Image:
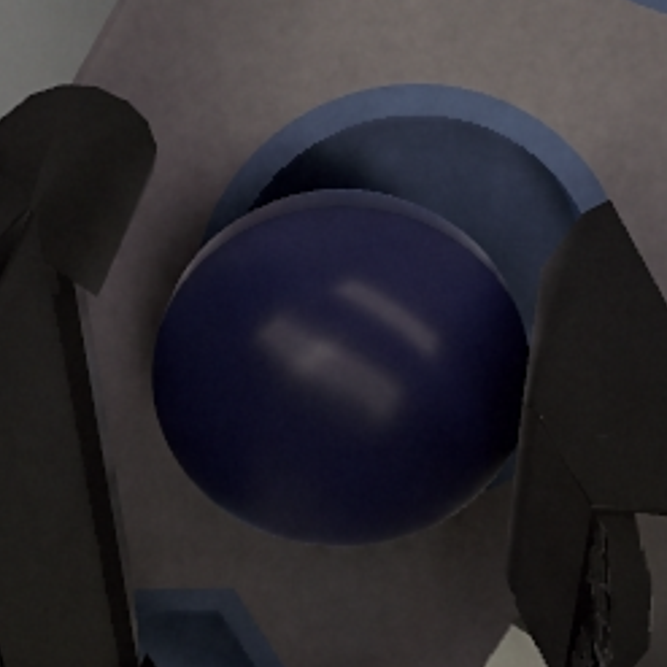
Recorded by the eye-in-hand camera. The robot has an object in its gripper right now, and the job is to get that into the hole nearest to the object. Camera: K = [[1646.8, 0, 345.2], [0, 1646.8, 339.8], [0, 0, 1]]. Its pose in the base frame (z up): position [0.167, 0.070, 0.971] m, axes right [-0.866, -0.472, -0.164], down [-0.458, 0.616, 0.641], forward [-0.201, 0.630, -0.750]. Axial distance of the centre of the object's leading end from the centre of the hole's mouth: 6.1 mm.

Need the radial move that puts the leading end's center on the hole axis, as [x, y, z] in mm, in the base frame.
[-4.5, -4.6, -2.3]

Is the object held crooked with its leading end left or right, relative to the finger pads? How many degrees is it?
0°

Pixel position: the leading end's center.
(341, 350)

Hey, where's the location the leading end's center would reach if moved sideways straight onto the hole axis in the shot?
(420, 323)

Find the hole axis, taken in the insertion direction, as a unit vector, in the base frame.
[0.00, 0.45, -0.89]

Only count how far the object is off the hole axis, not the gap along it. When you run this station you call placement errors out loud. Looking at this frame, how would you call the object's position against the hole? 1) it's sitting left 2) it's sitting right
1

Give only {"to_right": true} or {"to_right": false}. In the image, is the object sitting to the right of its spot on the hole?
{"to_right": false}

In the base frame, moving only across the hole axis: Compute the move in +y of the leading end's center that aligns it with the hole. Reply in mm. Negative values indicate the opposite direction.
-4.6

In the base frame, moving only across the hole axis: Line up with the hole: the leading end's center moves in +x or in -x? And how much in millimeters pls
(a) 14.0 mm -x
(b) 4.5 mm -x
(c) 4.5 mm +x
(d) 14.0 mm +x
b

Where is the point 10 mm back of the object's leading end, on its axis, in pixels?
(341, 406)

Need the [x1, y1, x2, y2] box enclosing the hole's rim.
[223, 115, 598, 478]

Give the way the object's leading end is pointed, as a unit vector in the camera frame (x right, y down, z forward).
[0.00, -0.42, 0.91]

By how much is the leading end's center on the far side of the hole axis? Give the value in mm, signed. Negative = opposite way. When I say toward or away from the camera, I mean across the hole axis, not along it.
0.4

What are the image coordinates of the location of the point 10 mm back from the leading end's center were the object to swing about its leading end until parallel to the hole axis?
(349, 390)

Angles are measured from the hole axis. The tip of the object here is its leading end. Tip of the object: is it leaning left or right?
Right.

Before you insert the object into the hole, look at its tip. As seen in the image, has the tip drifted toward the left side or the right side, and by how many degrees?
The right side, 5 degrees

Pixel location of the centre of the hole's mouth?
(412, 303)

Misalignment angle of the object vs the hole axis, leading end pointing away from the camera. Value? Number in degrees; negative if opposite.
-6

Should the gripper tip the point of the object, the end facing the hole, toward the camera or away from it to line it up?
Away from it
